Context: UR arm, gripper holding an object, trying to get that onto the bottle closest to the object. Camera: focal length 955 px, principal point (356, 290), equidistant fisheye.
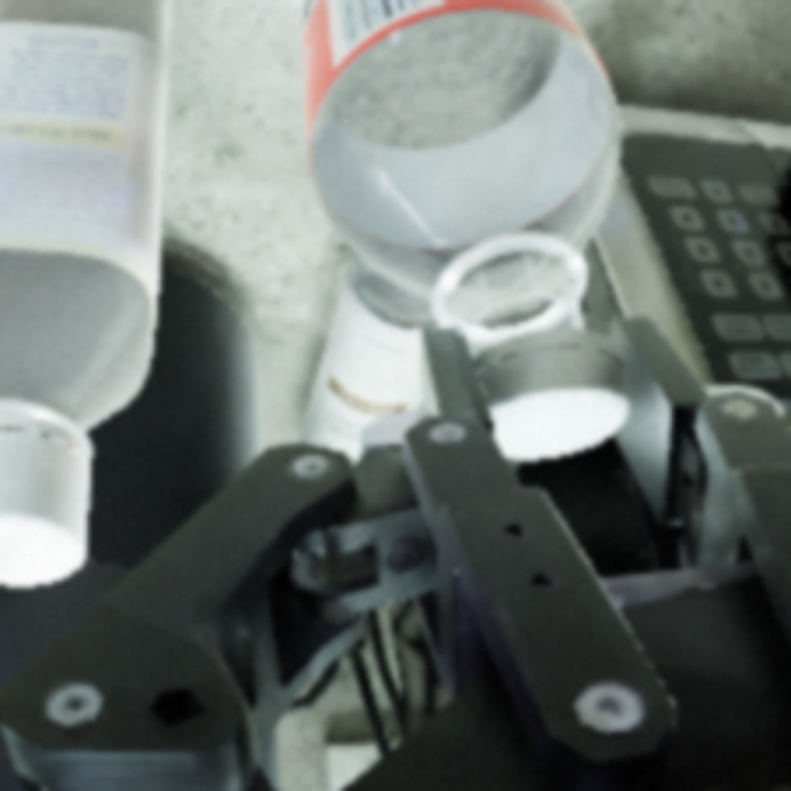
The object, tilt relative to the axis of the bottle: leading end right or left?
Right
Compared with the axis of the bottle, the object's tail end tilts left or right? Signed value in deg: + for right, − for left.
-5.7
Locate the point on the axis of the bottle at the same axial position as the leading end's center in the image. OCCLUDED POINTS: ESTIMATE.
(529, 356)
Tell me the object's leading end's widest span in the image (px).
162
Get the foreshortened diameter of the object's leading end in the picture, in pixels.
74
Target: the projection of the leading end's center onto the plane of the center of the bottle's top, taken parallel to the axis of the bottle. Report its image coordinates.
(534, 348)
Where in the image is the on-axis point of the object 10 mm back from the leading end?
(550, 420)
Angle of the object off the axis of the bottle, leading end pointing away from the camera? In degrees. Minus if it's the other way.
-6.3
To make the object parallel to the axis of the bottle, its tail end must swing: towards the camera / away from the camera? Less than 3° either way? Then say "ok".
Towards
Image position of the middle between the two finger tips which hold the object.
(535, 372)
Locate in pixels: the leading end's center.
(541, 369)
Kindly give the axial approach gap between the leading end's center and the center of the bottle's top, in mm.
4.7
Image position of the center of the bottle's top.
(523, 335)
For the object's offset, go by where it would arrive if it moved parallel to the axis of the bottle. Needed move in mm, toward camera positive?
4.6 mm
